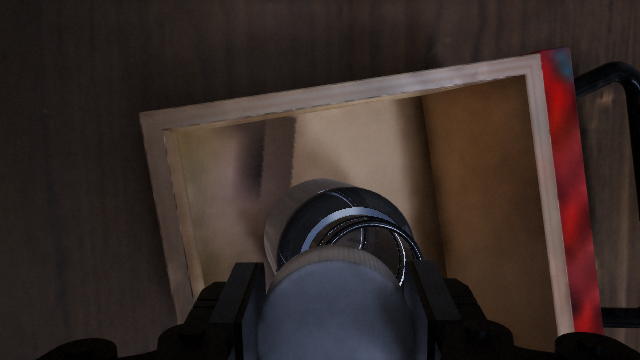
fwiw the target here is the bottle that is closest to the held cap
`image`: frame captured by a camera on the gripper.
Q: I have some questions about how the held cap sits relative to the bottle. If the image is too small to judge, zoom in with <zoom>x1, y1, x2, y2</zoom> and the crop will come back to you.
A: <zoom>140, 40, 460, 360</zoom>
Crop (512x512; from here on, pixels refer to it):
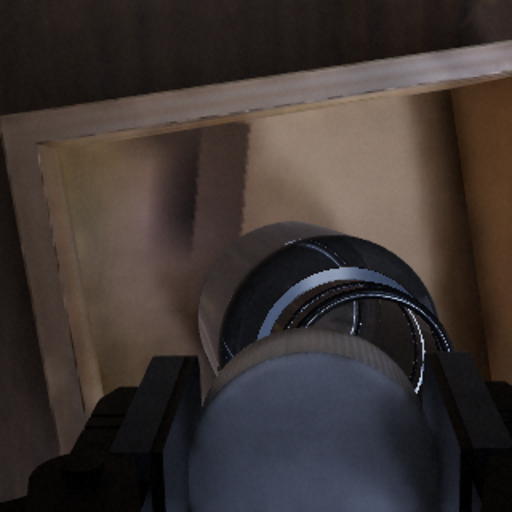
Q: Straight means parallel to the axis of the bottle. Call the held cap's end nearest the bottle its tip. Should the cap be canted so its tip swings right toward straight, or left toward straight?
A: Left
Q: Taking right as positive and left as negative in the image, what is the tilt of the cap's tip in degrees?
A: 11.8°
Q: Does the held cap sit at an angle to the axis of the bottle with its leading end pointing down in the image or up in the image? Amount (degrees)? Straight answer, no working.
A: Up, 1.4°
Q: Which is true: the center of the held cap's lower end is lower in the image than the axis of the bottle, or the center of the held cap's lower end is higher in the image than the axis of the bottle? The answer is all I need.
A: Lower
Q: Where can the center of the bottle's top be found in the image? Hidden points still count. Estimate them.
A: x=370, y=380
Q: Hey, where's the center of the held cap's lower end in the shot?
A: x=311, y=438
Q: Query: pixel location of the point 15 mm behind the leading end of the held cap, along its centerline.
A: x=312, y=470
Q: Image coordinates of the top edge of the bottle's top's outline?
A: x=371, y=287
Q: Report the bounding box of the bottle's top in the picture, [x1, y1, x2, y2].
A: [277, 287, 459, 473]
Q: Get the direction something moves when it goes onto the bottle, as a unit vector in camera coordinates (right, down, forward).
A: [-0.18, -0.06, 0.98]
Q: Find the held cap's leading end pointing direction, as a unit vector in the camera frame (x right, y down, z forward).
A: [0.02, -0.09, 1.00]
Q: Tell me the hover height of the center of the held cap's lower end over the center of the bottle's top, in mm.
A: 12.1 mm
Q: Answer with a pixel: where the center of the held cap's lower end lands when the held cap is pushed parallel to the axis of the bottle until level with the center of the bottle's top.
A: x=297, y=419
